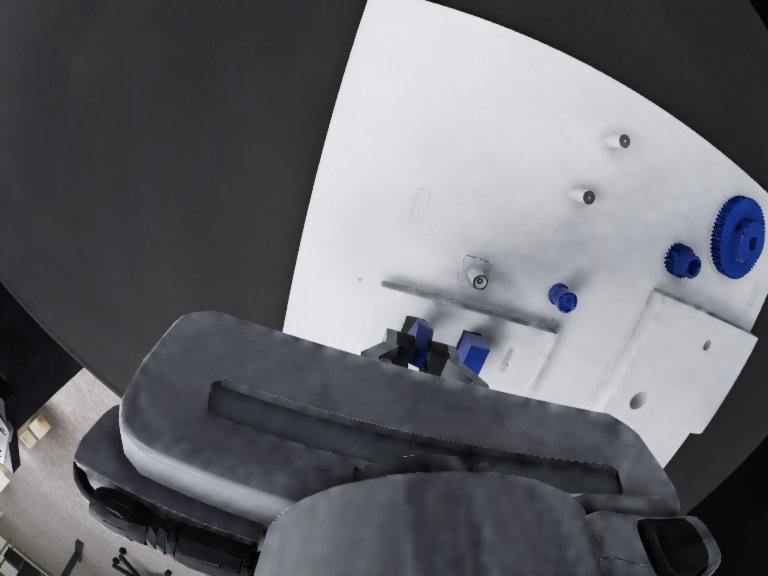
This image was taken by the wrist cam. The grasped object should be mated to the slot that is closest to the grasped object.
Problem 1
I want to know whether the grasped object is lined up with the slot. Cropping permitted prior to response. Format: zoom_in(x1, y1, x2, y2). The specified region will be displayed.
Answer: zoom_in(370, 270, 470, 370)
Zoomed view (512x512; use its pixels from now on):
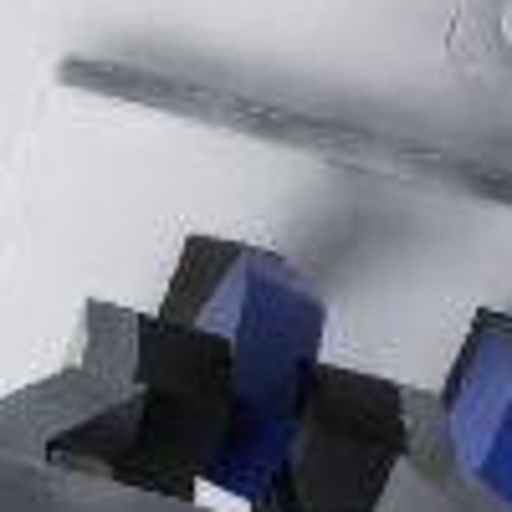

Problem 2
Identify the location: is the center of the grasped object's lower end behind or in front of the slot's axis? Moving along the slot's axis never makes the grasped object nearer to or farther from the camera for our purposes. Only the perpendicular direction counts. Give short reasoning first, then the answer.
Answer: Leading end at (228, 322), slot at (207, 334)
Gap along the axis ≈ 6.7 mm
Pushed straight in, it lands at (225, 295)
Its miss has a component of 36.8 px toward the viewer
Scale that way ≈ 7.73 px/mm
Offset = 36.8 / 7.73 = 4.8 mm
So: in front

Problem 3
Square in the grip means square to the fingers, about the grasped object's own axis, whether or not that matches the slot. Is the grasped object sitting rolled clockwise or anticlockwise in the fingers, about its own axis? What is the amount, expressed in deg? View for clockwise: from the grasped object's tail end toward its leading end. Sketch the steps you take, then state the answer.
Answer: Across its leading end, its midline runs from (203, 309) to (254, 335)
Square in the fingers, that would run from (200, 314) to (256, 330)
So it's rolled about 13° clockwise
So: clockwise, 13°

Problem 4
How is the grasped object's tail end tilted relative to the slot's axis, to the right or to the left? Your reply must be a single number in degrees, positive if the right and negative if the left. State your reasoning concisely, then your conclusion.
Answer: Leading end at (228, 322)
20 mm back along its center line: (236, 412)
If it were straight, that would be at (239, 413)
The difference has a component of 2.8 px to the left
At about 9.85 px/mm, that's 2.8 / 9.85 = 0.3 mm
Its tail end leans asin(0.3 / 20) = 1° that way, so its leading end points to the right
So: -1

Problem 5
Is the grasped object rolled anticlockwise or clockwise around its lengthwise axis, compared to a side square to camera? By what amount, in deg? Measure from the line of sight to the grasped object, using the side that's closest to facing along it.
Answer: clockwise, 36°

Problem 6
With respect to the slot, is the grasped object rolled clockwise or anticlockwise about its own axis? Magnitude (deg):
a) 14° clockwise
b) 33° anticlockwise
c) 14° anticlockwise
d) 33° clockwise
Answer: a

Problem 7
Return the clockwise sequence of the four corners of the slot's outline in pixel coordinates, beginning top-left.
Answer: (198, 247), (270, 266), (215, 416), (145, 399)

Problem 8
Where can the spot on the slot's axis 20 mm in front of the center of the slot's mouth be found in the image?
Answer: (215, 422)

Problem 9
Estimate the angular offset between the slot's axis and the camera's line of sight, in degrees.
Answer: 28°

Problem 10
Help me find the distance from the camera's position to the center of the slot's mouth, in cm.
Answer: 22.4 cm

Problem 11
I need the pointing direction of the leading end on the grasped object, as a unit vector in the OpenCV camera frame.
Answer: [0.03, -0.35, 0.94]

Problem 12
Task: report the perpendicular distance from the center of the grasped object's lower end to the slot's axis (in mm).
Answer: 5.4 mm
